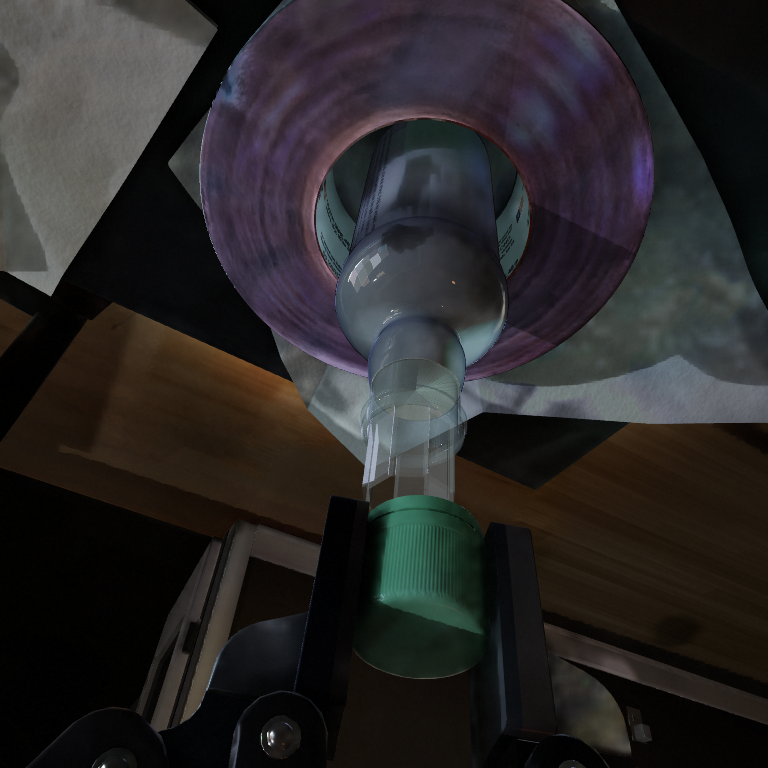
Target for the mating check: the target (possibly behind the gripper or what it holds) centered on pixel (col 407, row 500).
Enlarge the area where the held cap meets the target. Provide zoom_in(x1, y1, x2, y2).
zoom_in(260, 430, 550, 720)
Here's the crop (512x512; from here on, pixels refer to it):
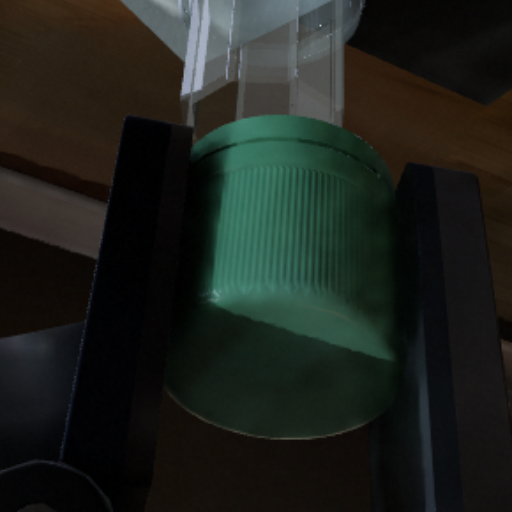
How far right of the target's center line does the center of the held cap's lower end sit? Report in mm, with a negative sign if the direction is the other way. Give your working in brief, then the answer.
Leading end at (284, 191), target at (261, 124)
Gap along the axis ≈ 8.6 mm
Pushed straight on, it lands at (287, 127)
Its miss has a component of 26.2 px right
Scale that way ≈ 8.38 px/mm
Offset = 26.2 / 8.38 = 3.1 mm
Final answer: 3.1
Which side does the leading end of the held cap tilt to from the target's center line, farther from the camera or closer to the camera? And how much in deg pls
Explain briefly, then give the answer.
If it were straight, the held cap would be seen about 59° from end-on
It's seen about 49° from end-on
Its back end leans 59 - 49 = 10° closer to the camera, so its leading end points farther from the camera
Final answer: farther, 10°
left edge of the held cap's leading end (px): (176, 183)
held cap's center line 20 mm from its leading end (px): (278, 351)
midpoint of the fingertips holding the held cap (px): (285, 193)
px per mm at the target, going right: 8.4
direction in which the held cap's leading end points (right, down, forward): [0.08, -0.57, 0.82]
